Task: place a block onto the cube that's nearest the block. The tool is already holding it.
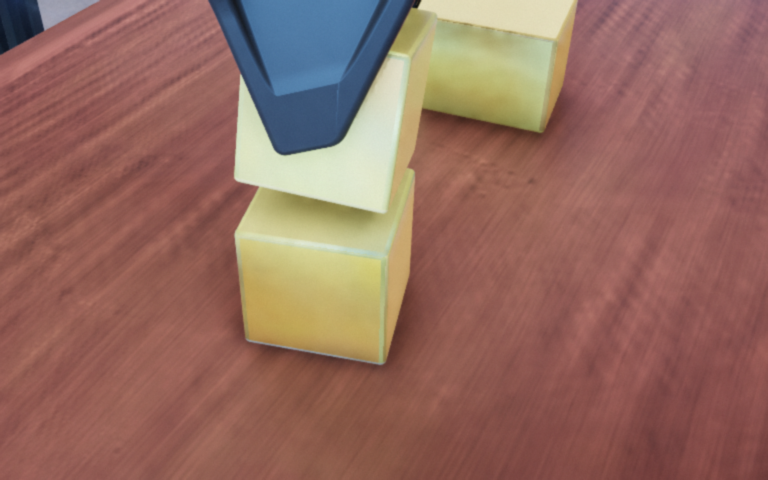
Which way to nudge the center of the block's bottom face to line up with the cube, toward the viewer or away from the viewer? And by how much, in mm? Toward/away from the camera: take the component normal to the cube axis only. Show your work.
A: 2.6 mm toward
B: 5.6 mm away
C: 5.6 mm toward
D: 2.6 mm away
Bottom at (329,165), cube at (329,198)
Gap along the axis ≈ 6.0 mm
Pushed straight on, it lands at (330,190)
Its miss has a component of 7.9 px away from the viewer
Scale that way ≈ 3.06 px/mm
Offset = 7.9 / 3.06 = 2.6 mm
Answer: A
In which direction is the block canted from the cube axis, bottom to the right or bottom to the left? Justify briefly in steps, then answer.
Bottom at (329,165)
10 mm back along its center line: (335,117)
If it were straight, that would be at (328,121)
The difference has a component of 6.8 px to the right
At about 5.36 px/mm, that's 6.8 / 5.36 = 1.3 mm
Its back end leans asin(1.3 / 10) = 7° that way, so its bottom points to the left
Answer: Left
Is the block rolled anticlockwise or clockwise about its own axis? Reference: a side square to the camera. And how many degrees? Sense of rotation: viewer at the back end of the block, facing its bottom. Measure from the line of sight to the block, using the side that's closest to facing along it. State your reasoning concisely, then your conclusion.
Across its bottom, its midline runs from (258,150) to (402,181)
Square to the camera, that would run from (255,156) to (403,174)
So it's rolled about 11° clockwise
Answer: Clockwise, 11°
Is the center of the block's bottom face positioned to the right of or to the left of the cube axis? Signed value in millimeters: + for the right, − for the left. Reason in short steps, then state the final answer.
Bottom at (329,165), cube at (329,198)
Gap along the axis ≈ 6.0 mm
Pushed straight on, it lands at (330,190)
Its miss has a component of 1.1 px to the right
Scale that way ≈ 5.1 px/mm
Offset = 1.1 / 5.1 = 0.2 mm
Answer: 0.2
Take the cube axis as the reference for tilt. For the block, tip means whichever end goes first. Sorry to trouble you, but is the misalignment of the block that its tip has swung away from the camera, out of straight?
No
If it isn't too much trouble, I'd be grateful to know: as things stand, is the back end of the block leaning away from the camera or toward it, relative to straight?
Away
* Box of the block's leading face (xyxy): [231, 122, 415, 216]
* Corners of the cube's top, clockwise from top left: (277,148), (416,166), (389,257), (231,233)
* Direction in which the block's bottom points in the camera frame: [-0.14, 0.86, 0.49]
